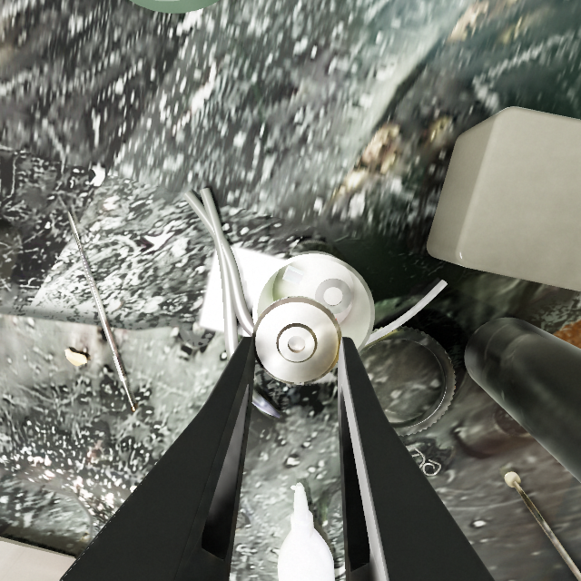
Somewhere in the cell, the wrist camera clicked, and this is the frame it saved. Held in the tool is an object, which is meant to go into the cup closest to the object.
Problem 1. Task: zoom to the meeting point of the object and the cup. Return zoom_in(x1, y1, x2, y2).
zoom_in(190, 210, 420, 440)
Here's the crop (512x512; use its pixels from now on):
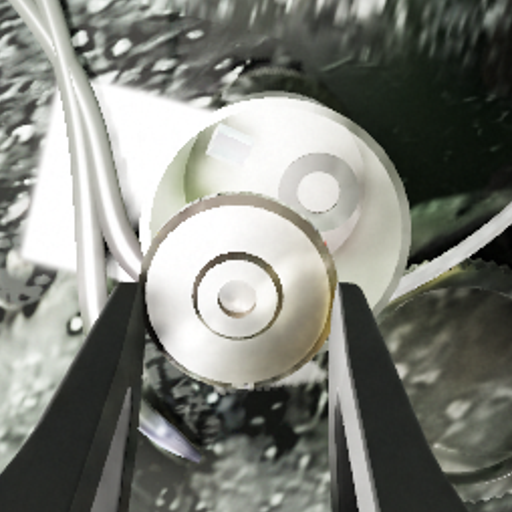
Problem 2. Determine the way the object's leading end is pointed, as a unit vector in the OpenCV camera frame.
[0.05, -0.16, 0.99]
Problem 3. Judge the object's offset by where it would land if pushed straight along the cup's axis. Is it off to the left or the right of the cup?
left
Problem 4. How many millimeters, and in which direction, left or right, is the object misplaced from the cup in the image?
5.8 mm, left
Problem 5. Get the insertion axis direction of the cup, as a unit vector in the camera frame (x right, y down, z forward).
[0.06, -0.19, 0.98]
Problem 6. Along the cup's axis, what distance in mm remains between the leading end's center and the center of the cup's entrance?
Can't tell exactly from nearly end-on: about 45 to 65 mm. A look from the side would settle it.
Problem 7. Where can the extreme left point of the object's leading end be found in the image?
[141, 284]
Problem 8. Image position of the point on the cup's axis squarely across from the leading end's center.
[274, 316]
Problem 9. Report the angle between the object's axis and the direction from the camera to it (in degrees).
16°
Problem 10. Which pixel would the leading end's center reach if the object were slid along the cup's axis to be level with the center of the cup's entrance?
[248, 211]
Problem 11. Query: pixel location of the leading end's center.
[238, 285]
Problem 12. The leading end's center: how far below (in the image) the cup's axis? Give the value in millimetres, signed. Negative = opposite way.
-4.9
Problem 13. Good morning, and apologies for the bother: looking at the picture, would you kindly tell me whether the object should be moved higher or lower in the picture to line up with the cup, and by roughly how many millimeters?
Lower, by 4.9 mm
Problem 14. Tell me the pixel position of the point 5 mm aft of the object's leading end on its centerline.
[237, 295]
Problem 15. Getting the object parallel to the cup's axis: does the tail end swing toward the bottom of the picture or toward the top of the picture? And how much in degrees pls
down, 2°
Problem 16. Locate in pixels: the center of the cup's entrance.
[274, 233]
